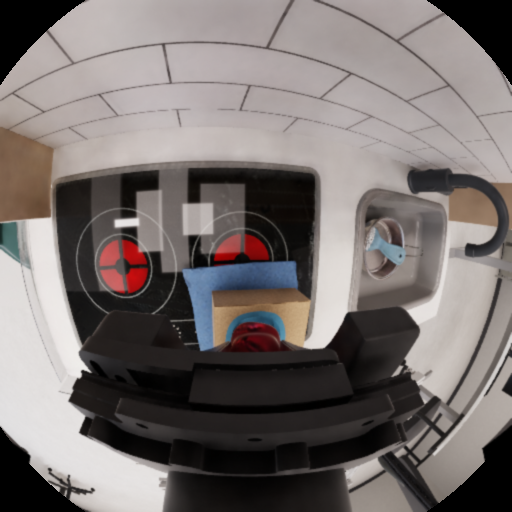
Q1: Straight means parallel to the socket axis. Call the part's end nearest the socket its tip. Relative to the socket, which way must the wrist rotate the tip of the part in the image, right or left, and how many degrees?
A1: Left, 15 degrees
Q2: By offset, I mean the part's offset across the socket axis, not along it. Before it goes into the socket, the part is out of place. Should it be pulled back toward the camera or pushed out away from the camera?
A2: Pushed out
